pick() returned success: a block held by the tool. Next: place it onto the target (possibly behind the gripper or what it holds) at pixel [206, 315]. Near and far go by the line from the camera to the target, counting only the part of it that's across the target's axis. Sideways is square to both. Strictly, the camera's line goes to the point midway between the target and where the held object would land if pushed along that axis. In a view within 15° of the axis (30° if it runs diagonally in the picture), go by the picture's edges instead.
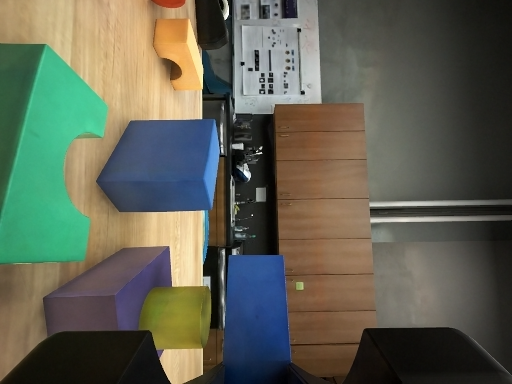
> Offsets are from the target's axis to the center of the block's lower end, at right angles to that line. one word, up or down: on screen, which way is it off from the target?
down
